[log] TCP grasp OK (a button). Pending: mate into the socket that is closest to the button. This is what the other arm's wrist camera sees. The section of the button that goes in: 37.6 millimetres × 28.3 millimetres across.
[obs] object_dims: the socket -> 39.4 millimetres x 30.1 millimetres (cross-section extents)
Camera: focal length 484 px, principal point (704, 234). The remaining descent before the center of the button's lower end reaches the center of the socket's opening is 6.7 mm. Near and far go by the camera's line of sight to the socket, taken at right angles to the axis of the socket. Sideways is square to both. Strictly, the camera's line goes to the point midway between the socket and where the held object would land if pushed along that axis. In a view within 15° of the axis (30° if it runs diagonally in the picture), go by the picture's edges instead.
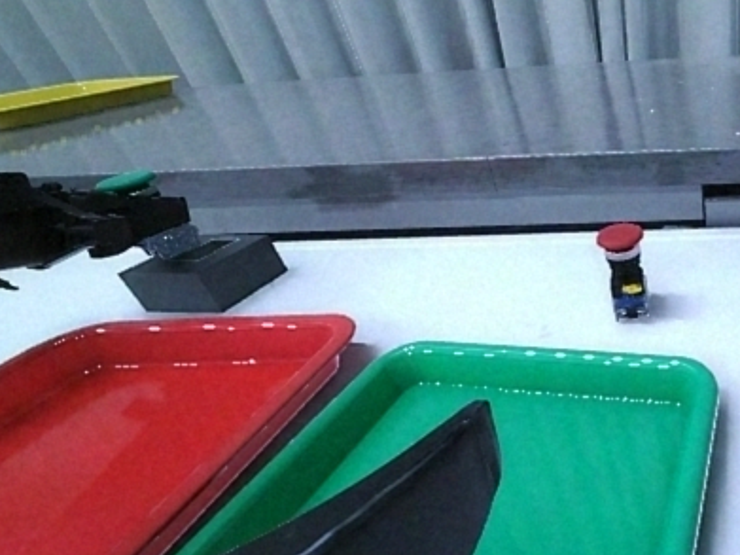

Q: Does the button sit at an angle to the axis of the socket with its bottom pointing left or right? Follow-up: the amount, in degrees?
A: right, 1°
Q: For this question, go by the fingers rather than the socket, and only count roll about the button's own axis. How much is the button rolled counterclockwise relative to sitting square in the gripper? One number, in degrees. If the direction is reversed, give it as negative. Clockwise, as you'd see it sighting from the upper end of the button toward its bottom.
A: -9
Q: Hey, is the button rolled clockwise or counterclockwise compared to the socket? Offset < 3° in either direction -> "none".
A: clockwise
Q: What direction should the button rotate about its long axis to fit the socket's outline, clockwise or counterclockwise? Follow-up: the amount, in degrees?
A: counterclockwise, 13°
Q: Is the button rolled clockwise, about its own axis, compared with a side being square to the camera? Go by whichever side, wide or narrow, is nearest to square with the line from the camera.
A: no
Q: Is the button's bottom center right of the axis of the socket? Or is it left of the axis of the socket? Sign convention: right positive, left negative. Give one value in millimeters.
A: -17.7
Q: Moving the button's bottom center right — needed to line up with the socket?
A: yes
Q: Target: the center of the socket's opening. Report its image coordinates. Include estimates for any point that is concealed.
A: (205, 249)
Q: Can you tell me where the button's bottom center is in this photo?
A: (176, 250)
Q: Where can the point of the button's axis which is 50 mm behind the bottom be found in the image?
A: (142, 203)
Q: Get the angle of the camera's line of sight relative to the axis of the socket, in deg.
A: 72°
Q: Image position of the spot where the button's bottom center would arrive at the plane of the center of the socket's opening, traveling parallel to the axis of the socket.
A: (180, 256)
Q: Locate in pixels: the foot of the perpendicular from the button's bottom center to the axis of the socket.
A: (201, 243)
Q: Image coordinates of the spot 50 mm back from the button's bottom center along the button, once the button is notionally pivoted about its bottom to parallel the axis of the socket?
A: (143, 202)
